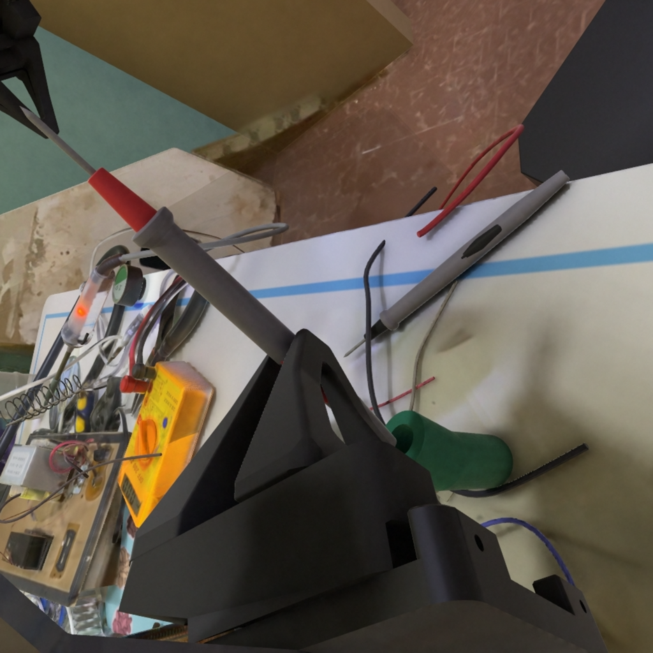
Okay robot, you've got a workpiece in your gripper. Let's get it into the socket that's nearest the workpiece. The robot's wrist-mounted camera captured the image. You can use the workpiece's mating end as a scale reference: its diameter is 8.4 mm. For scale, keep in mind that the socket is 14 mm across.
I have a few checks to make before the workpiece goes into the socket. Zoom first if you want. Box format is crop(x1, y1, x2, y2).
crop(360, 410, 460, 510)
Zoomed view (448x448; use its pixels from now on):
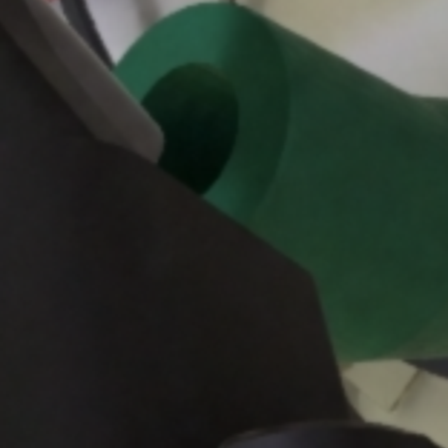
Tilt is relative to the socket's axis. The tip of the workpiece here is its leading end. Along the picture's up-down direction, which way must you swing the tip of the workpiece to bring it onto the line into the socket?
Upward
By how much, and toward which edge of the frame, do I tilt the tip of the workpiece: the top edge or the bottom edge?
13° toward the top edge
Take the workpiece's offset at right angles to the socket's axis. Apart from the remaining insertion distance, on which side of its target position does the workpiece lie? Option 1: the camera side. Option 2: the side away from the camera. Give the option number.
1
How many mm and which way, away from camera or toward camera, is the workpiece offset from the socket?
4 mm toward the camera.
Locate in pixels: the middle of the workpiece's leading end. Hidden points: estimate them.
(137, 154)
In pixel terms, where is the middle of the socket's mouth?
(180, 135)
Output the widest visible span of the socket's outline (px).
155
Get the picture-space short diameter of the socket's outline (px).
104
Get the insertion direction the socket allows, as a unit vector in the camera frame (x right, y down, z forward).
[0.76, 0.45, 0.46]
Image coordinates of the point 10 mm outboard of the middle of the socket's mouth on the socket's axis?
(102, 97)
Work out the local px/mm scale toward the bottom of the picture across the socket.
11.1
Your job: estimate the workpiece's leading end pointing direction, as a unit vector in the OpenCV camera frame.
[0.63, 0.63, 0.45]
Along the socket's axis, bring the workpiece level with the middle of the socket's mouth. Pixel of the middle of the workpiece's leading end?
(196, 181)
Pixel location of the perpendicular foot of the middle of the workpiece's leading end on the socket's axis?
(122, 107)
